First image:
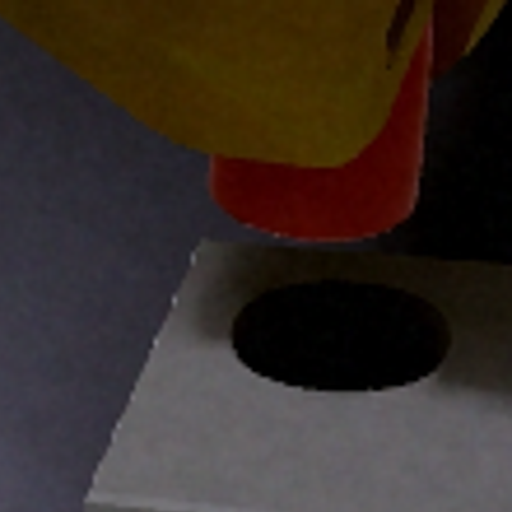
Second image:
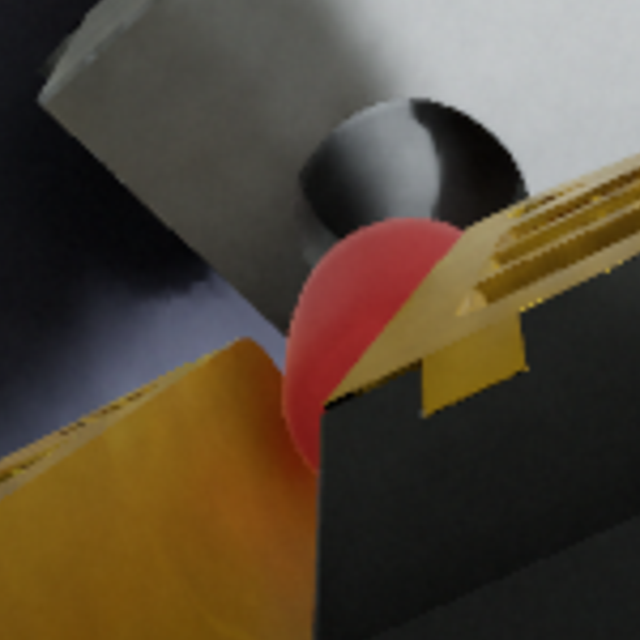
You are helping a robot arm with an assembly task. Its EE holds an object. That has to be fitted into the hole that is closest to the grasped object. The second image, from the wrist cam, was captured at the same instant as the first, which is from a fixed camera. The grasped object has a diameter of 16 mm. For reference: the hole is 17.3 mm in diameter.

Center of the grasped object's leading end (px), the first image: (310, 194)
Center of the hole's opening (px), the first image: (340, 334)
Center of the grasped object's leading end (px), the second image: (411, 324)
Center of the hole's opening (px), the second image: (411, 211)
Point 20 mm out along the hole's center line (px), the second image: (413, 327)
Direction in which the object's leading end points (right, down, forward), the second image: [-0.01, -0.23, 0.97]
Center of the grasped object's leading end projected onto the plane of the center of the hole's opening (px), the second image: (410, 266)
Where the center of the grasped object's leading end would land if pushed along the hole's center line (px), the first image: (305, 311)
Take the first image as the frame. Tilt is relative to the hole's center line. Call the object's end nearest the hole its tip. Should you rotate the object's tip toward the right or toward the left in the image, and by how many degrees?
Toward the right, 4°
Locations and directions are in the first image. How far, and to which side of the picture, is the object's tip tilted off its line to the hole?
4° to the left
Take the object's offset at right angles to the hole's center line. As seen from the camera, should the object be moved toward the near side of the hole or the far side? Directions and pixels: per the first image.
near
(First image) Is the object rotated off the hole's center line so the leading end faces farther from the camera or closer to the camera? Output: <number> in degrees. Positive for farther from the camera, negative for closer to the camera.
0
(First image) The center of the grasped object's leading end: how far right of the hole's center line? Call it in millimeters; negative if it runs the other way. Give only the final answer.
-3
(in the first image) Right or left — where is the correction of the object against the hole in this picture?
Right
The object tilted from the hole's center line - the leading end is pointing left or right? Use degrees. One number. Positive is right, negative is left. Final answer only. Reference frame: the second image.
3
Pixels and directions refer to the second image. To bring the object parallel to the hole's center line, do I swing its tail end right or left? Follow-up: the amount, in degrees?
3° right
